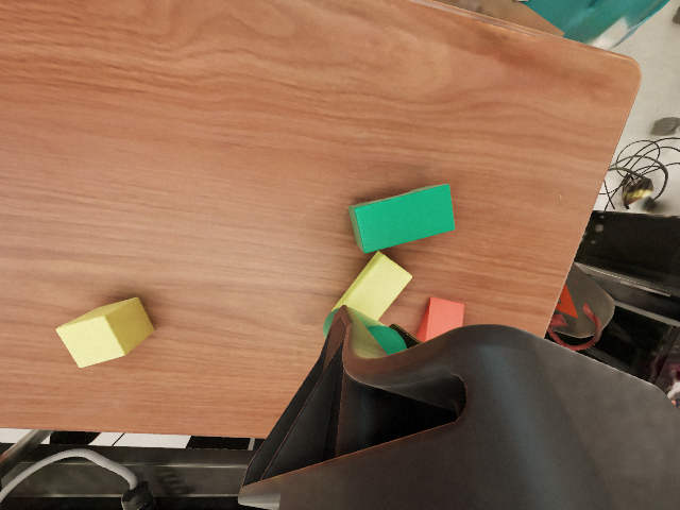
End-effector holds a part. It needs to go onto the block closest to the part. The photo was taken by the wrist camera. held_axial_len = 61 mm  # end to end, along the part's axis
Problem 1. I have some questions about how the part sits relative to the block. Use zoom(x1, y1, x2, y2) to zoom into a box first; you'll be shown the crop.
zoom(230, 220, 490, 480)
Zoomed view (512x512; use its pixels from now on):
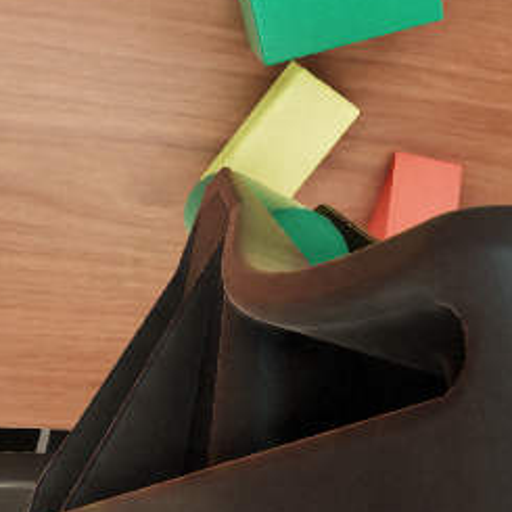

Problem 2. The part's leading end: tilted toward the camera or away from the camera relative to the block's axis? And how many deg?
12° away

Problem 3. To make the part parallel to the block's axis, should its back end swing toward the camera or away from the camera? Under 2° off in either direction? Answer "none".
away

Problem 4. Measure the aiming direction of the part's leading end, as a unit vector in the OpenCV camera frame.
[-0.23, 0.04, 0.97]

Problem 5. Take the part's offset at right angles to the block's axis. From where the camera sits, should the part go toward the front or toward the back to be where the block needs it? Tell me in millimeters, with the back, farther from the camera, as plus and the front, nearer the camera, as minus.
-9.0 mm

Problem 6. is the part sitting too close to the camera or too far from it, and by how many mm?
too far from the camera, 9.0 mm

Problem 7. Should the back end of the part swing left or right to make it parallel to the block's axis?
left

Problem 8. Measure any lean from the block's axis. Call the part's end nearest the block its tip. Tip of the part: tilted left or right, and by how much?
Left by 13°

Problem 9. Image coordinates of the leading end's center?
x=225, y=213

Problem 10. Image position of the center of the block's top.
x=280, y=155

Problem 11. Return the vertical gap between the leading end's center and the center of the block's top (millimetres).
9.4

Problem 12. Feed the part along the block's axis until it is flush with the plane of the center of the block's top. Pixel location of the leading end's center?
x=222, y=199

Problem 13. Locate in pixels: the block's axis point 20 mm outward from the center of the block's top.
x=294, y=181

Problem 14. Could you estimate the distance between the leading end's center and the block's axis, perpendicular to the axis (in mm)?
27.0
